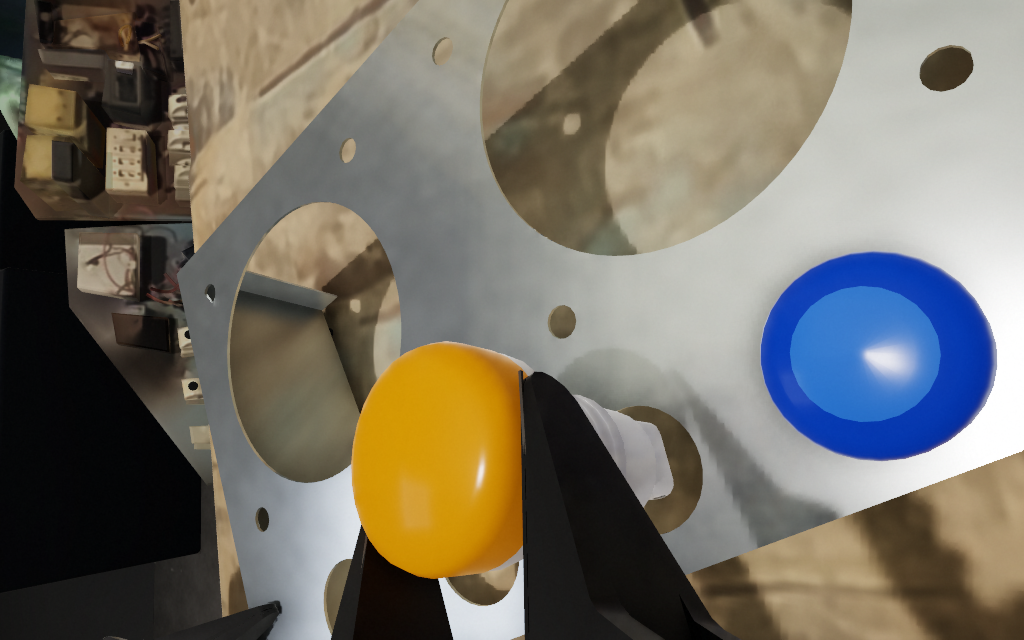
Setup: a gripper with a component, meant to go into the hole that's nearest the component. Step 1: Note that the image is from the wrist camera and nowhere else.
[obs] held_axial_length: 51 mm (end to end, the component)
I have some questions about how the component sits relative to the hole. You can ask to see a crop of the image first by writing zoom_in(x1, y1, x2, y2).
zoom_in(390, 210, 810, 630)
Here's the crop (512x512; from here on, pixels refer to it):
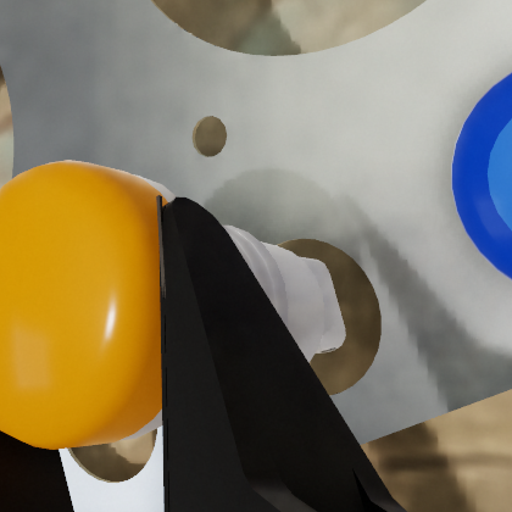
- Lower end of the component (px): [298, 315]
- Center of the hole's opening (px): [306, 316]
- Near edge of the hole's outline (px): [378, 301]
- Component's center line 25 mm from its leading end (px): [186, 307]
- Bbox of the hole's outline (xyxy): [240, 238, 381, 397]
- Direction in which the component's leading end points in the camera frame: [0.65, 0.19, 0.74]
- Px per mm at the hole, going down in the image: 7.4
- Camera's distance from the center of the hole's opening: 12.0 cm
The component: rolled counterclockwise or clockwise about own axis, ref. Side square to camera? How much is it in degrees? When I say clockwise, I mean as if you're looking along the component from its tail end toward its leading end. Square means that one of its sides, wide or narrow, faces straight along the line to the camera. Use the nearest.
19° counterclockwise
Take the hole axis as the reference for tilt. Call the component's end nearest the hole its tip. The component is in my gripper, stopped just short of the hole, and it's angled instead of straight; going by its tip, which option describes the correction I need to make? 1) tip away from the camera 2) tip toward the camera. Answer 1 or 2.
1
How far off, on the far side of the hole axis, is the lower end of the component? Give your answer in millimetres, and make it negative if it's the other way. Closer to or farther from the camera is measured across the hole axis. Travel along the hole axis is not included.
+0.2
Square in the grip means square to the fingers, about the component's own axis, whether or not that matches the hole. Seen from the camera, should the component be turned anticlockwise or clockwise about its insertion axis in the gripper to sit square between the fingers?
Anticlockwise
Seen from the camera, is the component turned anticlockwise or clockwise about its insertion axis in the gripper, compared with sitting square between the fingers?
Clockwise
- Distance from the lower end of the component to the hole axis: 0.5 mm
